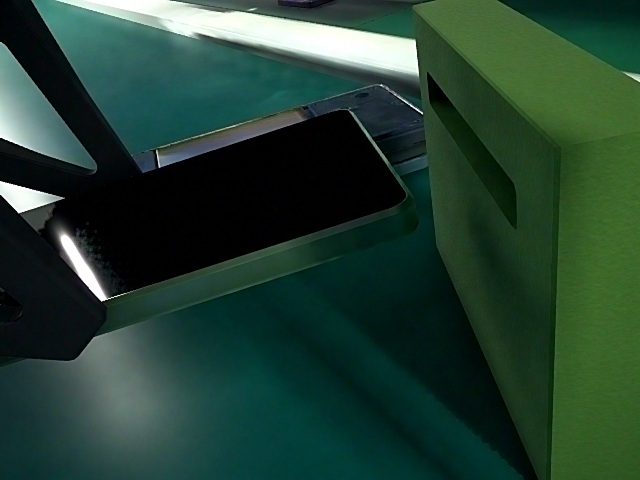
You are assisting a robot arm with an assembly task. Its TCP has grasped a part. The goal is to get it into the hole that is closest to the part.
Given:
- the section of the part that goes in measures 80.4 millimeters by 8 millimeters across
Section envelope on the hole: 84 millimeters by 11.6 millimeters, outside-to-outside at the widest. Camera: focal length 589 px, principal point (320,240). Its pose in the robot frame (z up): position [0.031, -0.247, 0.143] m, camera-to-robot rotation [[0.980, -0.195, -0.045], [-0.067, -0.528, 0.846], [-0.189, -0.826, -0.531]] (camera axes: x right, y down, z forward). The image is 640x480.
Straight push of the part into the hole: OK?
No. Swing the part's back end 7° up in the image and 3° away from the camera, pivoting on its leading end. Turn it 4° clockwise, as seen from its back end. Then slide it straight in.
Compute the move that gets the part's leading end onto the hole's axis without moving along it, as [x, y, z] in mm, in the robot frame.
[0.0, 0.0, 0.8]
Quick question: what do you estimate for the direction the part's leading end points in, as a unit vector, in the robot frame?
[0.99, 0.10, 0.08]
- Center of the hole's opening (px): (462,135)
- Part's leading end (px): (380,154)
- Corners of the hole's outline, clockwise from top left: (426,70), (516,186), (516,233), (429,103)
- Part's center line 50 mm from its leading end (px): (206,211)
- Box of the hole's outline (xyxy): [426, 70, 516, 233]
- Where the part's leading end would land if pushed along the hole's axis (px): (462,137)
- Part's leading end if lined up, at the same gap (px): (379,152)
